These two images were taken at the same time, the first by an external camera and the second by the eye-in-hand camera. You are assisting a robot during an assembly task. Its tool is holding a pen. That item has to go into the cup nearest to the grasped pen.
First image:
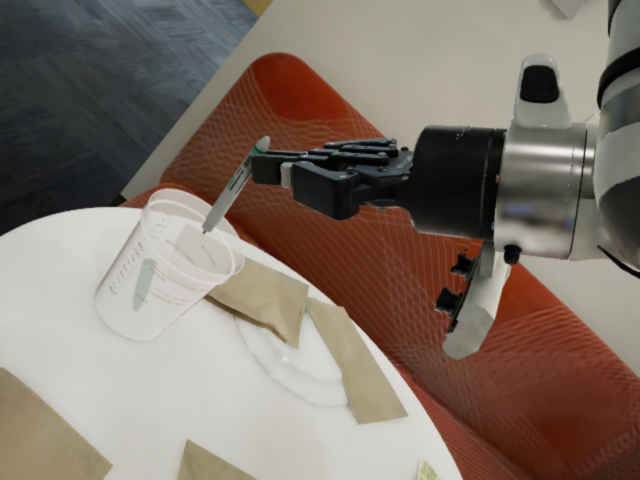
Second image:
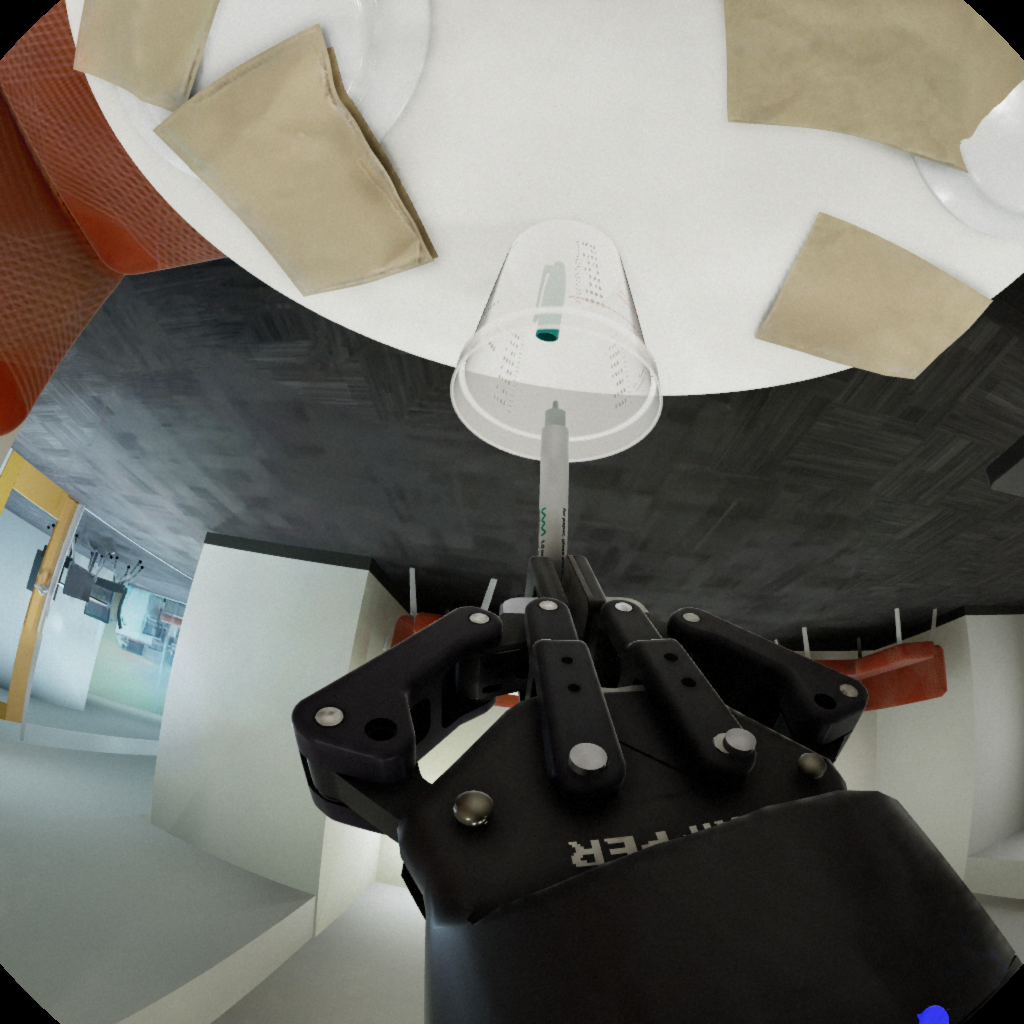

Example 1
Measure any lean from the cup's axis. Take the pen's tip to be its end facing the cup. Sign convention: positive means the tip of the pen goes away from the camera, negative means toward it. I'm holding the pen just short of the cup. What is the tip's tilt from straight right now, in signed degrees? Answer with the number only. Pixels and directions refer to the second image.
-6.3
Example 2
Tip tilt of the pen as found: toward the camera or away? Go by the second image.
As found, the tip is tilted 6.3° toward the camera.
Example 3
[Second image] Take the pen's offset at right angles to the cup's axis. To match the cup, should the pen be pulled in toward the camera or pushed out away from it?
Pushed out
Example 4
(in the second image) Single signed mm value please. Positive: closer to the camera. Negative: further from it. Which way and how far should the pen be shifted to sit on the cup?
-4
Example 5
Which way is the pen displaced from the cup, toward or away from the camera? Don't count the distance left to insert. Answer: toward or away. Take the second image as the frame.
toward
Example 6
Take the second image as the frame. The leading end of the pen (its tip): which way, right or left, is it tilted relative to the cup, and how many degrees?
Left, 2.8°
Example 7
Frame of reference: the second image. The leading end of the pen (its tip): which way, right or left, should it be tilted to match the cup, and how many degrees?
Right, 2.8°
